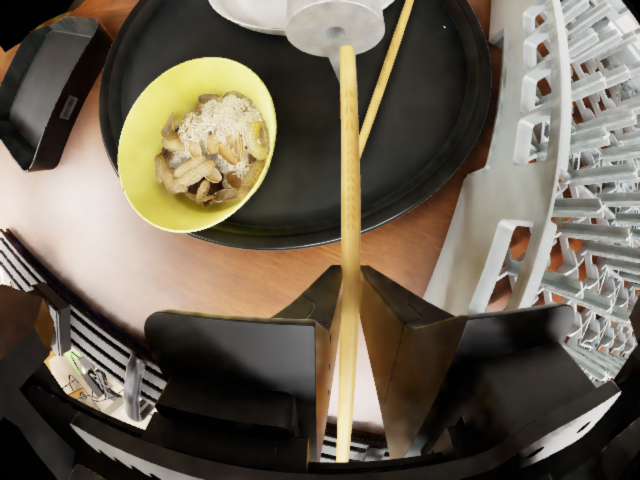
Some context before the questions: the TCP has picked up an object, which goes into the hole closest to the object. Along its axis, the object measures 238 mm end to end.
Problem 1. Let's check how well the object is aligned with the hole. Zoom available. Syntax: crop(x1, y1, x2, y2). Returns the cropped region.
crop(290, 10, 390, 110)
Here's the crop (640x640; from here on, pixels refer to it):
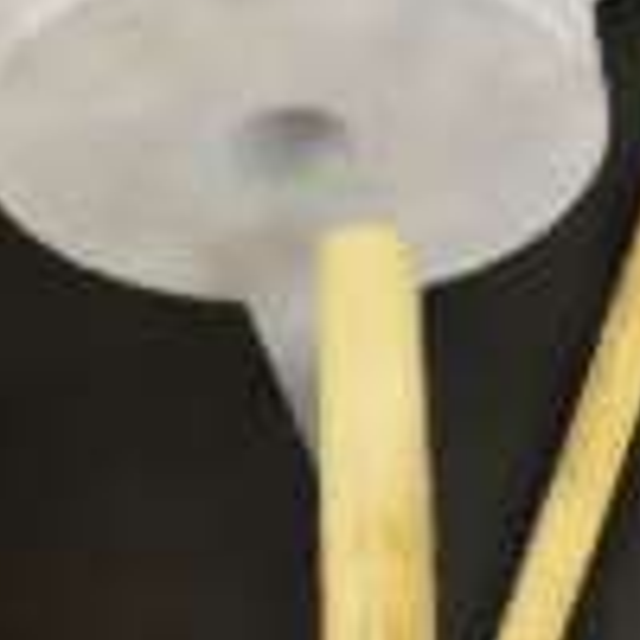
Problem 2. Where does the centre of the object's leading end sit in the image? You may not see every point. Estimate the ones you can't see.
(363, 245)
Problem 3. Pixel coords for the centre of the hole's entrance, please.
(290, 146)
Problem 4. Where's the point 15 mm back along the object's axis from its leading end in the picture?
(370, 394)
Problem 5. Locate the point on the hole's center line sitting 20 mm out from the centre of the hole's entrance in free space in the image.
(299, 347)
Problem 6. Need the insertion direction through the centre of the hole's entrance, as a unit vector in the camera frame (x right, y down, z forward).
[-0.01, -1.00, -0.09]
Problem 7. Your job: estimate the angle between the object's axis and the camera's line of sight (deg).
49
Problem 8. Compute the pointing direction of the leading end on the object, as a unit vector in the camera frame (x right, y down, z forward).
[0.01, -1.00, 0.01]
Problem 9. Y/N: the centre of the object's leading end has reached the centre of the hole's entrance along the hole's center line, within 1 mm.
No
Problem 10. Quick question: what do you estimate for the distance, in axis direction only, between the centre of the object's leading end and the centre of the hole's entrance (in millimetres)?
10
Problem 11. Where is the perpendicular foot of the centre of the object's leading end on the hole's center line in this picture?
(295, 247)
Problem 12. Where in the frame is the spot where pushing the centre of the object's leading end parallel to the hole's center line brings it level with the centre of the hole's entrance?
(356, 144)
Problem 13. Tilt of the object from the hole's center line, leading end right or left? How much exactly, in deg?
1 degree right
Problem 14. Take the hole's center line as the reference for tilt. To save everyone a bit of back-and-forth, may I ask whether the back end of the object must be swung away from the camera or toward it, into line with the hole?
Away
